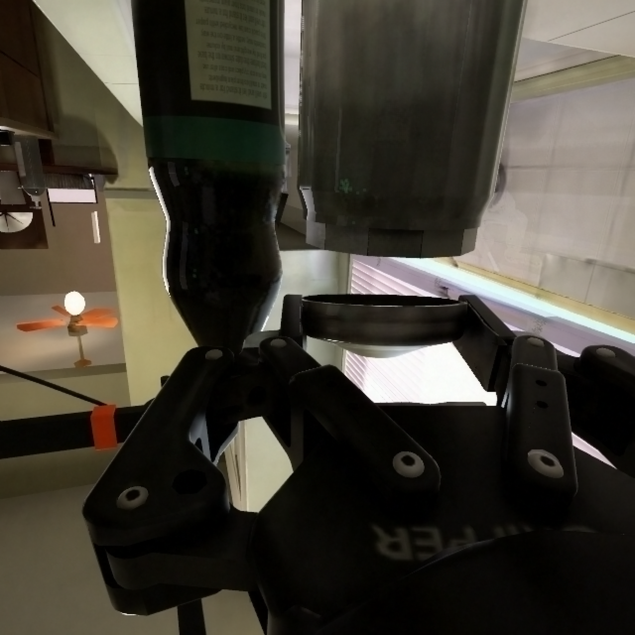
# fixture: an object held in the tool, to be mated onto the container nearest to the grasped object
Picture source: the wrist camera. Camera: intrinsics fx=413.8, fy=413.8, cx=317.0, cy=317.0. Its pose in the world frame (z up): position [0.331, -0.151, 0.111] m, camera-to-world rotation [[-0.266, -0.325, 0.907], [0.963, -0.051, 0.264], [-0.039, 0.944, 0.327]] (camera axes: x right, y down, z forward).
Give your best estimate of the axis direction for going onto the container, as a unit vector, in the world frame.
[0.00, 0.00, -1.00]
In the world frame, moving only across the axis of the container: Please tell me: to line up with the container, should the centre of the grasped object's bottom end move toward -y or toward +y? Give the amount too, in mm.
1 mm -y
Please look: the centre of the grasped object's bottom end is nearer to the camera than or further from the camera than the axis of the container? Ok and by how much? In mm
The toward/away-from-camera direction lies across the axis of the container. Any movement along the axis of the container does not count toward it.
Hard to tell from this view: probably between 1 mm nearer and 10 mm further. A closer look or another angle would help.
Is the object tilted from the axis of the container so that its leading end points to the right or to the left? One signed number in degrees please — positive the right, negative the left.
-3
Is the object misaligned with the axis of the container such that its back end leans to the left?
No
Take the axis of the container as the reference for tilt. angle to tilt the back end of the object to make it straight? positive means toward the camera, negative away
-12°
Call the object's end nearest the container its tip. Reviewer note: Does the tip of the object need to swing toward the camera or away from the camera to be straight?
The tip needs to swing 12° toward the camera.
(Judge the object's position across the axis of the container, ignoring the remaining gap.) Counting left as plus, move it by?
-1 mm
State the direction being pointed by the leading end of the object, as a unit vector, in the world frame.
[0.21, 0.04, -0.98]
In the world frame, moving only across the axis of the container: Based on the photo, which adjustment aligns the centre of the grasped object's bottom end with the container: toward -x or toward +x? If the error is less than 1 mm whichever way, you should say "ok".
-x
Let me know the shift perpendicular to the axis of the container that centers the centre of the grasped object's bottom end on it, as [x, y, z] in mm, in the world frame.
[-5.4, -1.4, 0.0]
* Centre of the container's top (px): (387, 244)
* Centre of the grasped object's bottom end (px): (379, 299)
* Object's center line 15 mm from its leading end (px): (378, 335)
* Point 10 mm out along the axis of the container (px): (384, 270)
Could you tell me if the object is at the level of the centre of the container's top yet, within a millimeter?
No
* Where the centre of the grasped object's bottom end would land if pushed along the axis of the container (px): (384, 241)
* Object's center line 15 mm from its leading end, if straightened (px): (376, 333)
